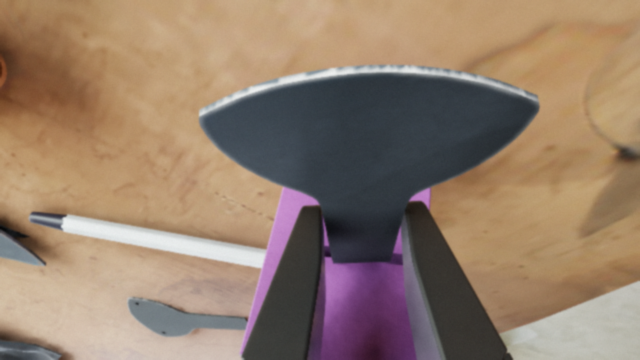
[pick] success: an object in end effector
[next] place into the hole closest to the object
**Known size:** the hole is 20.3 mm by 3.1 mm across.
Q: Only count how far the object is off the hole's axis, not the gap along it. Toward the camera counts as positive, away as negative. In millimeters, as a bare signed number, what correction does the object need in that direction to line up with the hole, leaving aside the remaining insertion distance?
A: -1.5
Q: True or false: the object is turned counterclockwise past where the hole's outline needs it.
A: True
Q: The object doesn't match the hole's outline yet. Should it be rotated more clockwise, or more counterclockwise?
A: It should be rotated more clockwise.
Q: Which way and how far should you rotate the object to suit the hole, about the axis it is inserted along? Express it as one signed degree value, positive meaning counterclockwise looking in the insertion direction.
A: -9°
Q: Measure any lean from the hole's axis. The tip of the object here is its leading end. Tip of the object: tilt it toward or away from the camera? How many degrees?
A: Toward, 12°
